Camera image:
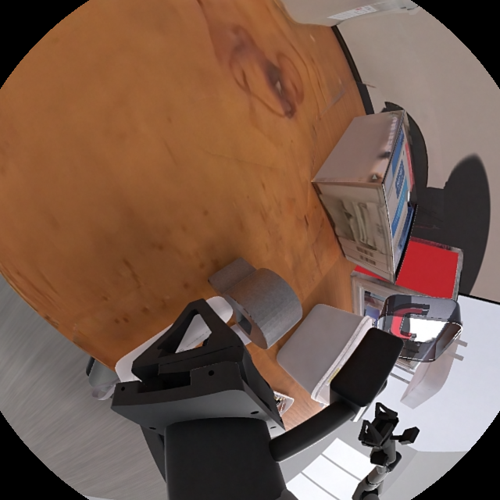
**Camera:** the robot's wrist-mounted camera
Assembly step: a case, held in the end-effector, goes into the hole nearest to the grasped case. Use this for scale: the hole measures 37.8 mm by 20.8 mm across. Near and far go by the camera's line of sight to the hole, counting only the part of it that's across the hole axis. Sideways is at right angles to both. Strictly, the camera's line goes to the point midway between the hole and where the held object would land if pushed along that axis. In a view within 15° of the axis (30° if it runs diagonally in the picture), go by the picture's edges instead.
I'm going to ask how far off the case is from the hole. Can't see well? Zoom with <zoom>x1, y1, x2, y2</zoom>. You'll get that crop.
<zoom>180, 230, 290, 340</zoom>
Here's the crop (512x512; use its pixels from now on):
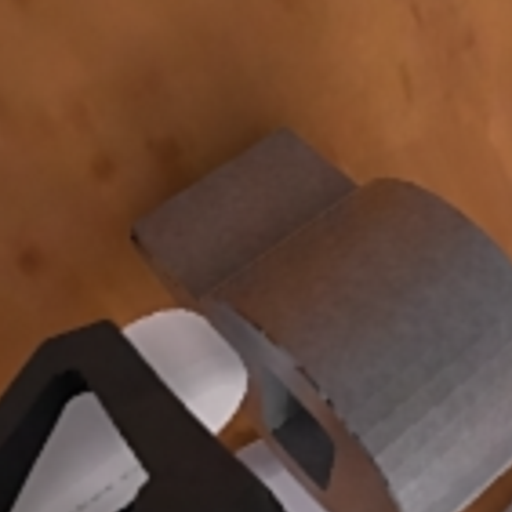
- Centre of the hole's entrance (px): (296, 433)
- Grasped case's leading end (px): (226, 346)
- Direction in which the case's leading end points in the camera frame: [0.74, -0.49, 0.46]
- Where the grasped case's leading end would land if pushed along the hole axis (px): (231, 342)
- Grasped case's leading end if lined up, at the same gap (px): (291, 437)
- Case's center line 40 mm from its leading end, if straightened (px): (55, 465)

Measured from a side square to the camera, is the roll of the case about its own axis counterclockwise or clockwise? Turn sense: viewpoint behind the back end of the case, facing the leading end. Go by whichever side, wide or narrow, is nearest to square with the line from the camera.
Counterclockwise

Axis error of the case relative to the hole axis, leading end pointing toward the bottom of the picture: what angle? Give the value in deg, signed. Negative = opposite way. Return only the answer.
-1.4

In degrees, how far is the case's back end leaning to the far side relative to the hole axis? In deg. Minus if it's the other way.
-1.0

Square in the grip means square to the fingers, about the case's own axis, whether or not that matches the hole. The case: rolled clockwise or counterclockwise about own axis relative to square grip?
Clockwise
